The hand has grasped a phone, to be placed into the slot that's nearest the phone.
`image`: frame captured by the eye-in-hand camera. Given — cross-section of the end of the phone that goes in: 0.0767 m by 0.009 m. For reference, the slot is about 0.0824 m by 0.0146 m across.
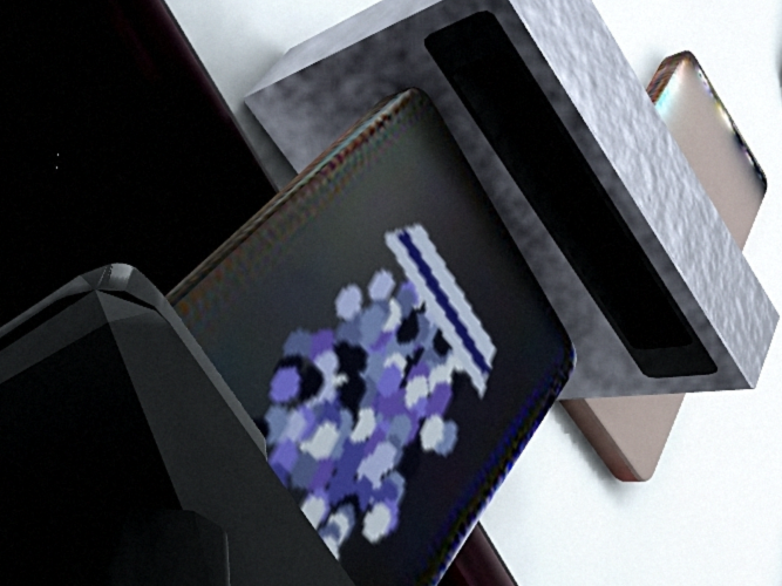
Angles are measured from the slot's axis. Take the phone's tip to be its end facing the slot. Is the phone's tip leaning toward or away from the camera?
It's leaning away from the camera.
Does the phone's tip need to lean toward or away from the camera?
It needs to lean toward the camera.
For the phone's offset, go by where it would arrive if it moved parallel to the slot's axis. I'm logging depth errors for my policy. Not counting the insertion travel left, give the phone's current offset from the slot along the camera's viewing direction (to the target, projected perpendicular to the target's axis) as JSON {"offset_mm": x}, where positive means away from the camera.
{"offset_mm": 9.2}
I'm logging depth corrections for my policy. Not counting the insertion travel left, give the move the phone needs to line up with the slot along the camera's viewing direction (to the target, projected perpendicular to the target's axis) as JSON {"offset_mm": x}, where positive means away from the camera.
{"offset_mm": -9.2}
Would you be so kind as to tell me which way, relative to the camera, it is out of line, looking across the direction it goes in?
Away from the camera
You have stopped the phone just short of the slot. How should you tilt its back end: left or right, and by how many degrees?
Right, 5°
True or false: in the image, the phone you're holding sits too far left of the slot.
True
